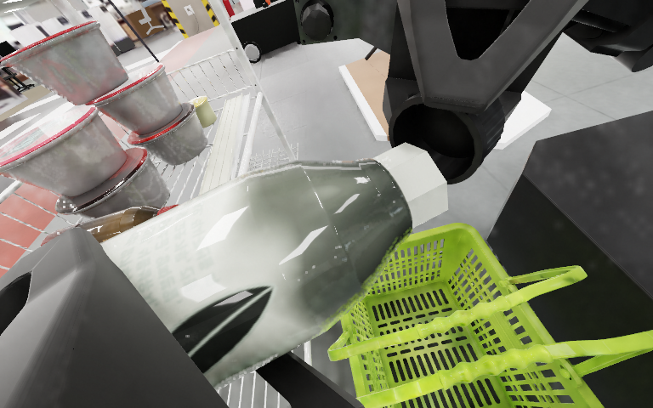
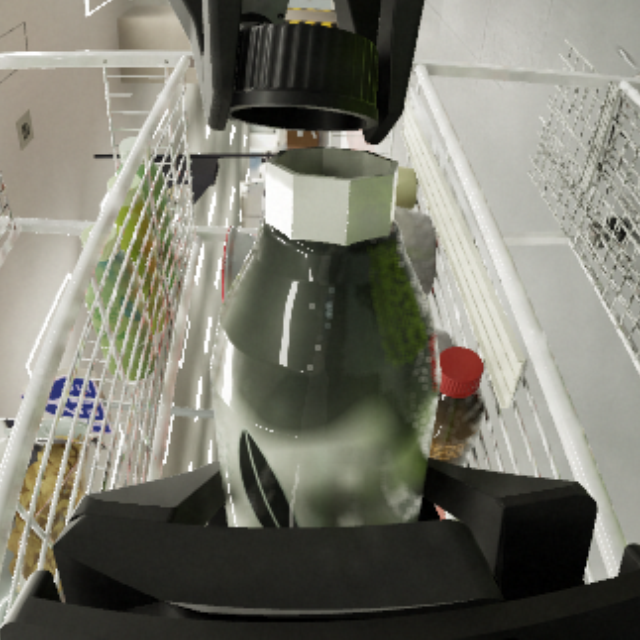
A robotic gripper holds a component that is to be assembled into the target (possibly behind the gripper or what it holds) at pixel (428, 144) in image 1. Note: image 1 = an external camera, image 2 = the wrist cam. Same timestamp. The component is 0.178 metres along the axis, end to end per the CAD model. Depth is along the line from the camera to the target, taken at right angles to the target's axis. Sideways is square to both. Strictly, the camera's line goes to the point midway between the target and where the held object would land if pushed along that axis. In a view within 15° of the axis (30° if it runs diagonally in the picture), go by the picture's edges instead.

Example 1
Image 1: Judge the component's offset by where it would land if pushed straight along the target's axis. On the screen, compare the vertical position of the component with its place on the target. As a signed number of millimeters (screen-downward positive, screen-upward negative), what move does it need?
-6.1 mm
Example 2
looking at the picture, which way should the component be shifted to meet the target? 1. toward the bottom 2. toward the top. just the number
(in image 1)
2
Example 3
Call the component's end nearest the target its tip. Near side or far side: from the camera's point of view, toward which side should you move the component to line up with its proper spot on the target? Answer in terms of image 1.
Near side
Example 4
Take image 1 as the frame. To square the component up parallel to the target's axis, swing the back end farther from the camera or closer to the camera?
Closer
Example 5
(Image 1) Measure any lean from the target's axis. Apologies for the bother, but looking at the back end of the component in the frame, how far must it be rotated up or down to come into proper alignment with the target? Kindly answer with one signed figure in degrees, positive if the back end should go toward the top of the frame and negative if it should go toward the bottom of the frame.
-16.7°
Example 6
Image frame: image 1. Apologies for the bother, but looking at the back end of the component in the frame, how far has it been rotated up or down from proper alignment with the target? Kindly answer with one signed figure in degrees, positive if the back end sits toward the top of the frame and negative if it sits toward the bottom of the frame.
+16.7°
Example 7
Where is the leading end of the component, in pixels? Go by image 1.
(419, 179)
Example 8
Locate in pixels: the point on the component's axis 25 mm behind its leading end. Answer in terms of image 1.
(354, 213)
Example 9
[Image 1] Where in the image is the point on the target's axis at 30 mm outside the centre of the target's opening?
(368, 201)
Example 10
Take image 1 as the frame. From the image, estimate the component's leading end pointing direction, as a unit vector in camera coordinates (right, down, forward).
[0.89, -0.45, 0.06]
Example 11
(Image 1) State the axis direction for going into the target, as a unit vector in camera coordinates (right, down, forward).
[0.72, -0.63, 0.30]
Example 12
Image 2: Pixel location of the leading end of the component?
(334, 161)
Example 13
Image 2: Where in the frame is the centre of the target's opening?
(299, 118)
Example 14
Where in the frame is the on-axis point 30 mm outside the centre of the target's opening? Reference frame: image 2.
(292, 266)
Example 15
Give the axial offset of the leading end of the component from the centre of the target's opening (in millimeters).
8.5
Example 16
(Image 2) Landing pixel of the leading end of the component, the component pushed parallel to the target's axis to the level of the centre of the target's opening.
(336, 118)
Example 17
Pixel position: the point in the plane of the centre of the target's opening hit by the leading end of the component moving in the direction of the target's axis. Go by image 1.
(434, 165)
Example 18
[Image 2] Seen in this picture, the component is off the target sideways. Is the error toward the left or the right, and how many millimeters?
Toward the right, 7.5 mm
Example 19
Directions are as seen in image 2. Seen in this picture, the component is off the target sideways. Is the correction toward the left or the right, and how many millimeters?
Toward the left, 7.5 mm
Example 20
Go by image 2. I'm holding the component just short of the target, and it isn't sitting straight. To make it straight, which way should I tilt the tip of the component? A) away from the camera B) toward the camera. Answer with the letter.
A
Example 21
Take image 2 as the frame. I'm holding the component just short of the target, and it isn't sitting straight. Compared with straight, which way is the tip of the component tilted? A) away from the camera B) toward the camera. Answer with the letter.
B
